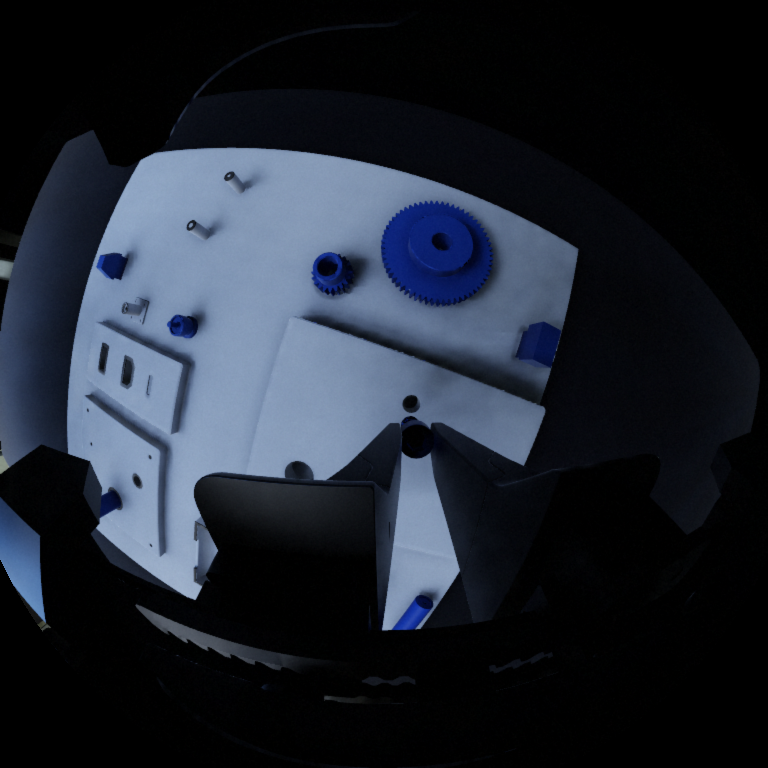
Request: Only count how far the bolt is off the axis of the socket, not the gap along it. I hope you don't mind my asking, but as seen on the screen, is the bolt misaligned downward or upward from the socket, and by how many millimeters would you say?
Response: Downward, 6.9 mm

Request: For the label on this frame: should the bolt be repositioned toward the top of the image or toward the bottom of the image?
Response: Top

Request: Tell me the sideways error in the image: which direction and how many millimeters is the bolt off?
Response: Left, 2.1 mm

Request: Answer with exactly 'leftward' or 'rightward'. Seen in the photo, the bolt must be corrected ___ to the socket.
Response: rightward
